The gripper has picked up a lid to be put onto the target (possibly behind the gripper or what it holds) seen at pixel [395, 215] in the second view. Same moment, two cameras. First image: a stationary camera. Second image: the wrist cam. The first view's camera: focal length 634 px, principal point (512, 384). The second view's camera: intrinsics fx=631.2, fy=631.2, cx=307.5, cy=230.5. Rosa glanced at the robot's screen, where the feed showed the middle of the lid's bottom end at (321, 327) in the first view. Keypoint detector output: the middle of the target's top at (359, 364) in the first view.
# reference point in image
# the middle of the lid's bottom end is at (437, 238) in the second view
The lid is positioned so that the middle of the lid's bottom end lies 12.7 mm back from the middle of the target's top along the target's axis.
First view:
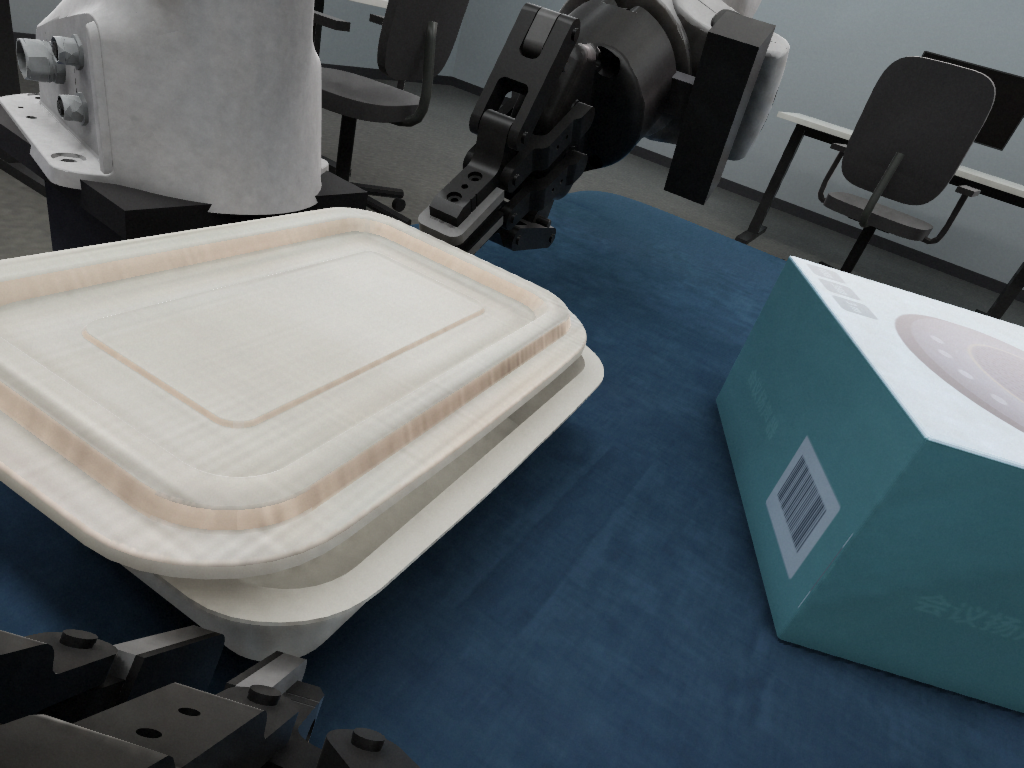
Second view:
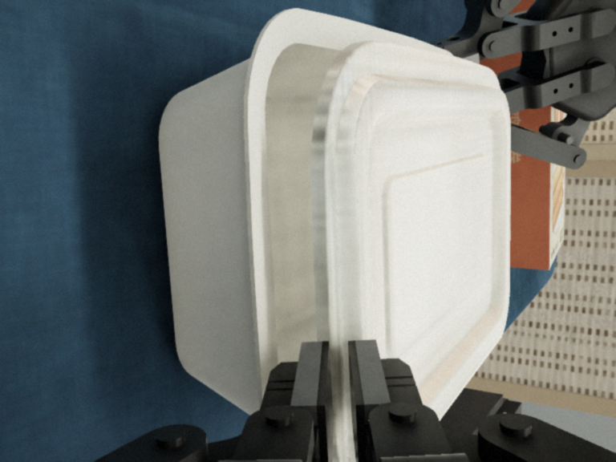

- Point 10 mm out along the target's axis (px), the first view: (363, 338)
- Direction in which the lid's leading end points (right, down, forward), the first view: [-0.27, 0.83, 0.50]
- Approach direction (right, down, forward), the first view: [-0.25, 0.83, 0.50]
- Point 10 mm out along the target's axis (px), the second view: (422, 216)
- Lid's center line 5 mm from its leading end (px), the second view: (451, 238)
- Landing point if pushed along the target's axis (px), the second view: (404, 236)
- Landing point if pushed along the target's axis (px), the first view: (317, 361)
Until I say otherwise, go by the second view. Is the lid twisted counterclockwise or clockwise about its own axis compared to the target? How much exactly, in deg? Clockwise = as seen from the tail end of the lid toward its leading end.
0.1° clockwise
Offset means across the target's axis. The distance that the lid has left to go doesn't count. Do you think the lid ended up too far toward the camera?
No
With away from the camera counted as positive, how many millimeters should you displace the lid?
-10.8 mm
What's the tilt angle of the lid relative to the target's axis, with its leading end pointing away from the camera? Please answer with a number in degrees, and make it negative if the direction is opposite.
0.7
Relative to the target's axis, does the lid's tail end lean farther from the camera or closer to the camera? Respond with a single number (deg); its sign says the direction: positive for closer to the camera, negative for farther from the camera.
0.7
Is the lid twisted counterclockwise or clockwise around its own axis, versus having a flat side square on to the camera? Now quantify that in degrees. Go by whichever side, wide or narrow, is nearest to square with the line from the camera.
11.1° counterclockwise
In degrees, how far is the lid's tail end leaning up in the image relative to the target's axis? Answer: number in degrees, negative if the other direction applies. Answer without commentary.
0.4
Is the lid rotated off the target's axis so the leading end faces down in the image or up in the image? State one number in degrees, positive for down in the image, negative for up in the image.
0.4
